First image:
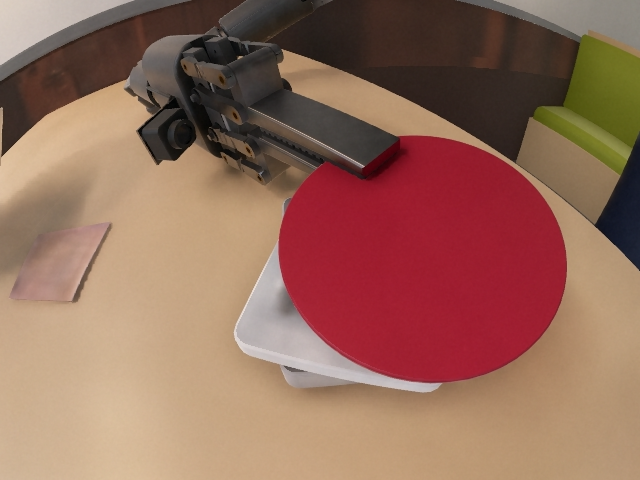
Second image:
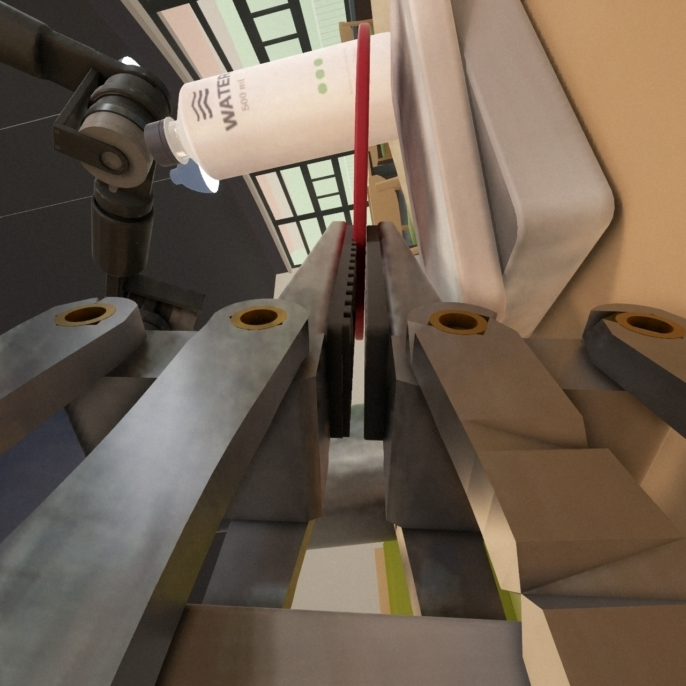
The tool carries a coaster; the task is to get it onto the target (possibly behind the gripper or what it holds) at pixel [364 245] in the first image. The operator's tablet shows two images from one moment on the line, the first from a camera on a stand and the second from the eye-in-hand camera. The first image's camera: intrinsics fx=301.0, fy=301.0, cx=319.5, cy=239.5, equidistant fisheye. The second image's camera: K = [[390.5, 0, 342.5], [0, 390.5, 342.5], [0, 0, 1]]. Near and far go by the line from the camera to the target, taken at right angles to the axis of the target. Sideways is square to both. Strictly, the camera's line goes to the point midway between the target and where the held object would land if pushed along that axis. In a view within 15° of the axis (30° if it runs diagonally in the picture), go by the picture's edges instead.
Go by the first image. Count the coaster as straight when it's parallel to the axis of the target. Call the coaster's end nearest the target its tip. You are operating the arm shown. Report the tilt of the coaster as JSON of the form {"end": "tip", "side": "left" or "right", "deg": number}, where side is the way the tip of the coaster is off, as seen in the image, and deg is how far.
{"end": "tip", "side": "right", "deg": 4}
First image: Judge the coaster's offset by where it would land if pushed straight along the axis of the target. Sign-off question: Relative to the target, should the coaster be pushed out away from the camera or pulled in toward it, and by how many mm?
Out away from the camera, 2.6 mm
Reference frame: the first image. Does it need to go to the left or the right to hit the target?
left
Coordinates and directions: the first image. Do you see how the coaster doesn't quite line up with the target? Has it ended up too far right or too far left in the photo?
It's ended up too far right.
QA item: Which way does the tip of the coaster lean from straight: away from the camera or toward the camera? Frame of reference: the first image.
The tip leans 11° away from the camera.
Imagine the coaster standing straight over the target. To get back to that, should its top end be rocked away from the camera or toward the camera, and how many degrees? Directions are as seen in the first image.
Away from the camera, 11 degrees.
